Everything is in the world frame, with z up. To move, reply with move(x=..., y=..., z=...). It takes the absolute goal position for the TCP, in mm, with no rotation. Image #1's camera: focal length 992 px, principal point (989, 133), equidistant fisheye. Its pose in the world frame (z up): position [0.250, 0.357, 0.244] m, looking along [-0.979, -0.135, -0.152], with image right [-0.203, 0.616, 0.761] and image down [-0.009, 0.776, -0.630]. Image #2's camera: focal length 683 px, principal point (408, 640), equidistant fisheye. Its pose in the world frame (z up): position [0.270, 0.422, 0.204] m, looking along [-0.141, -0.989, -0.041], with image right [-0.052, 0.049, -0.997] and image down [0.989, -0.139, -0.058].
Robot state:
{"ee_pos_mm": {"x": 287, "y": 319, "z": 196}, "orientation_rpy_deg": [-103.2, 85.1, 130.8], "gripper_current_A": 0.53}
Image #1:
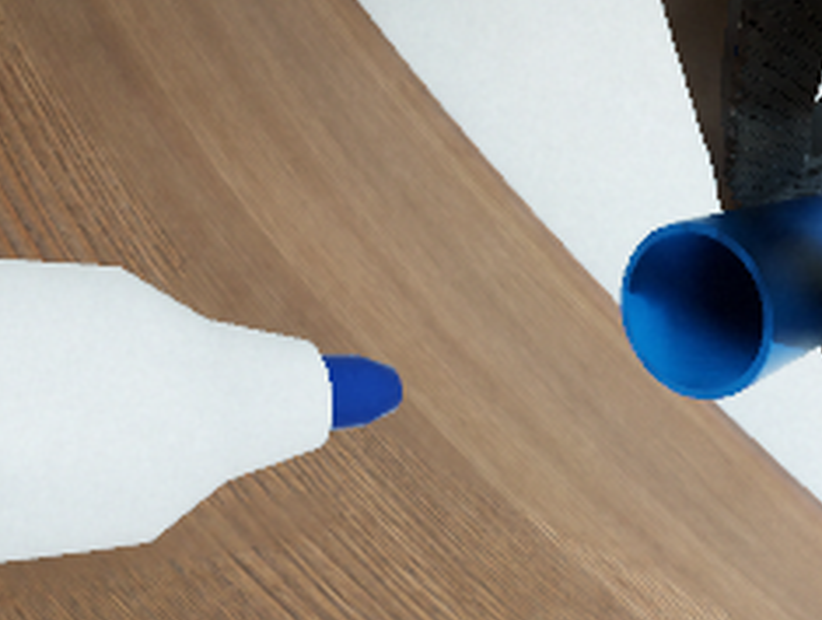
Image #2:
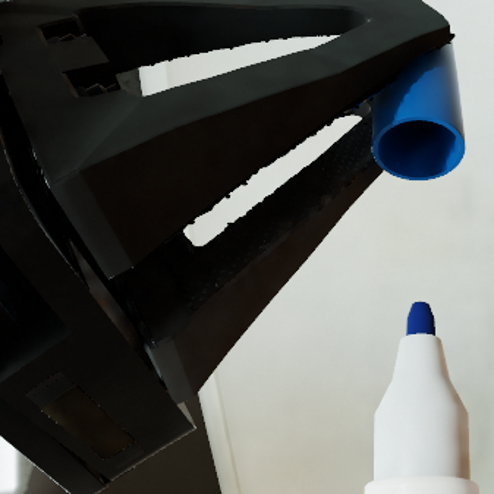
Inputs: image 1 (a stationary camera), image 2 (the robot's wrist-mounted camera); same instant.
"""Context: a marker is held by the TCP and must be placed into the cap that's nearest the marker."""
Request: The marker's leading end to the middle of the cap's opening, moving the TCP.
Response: move(x=255, y=321, z=198)
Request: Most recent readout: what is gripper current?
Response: 0.53 A
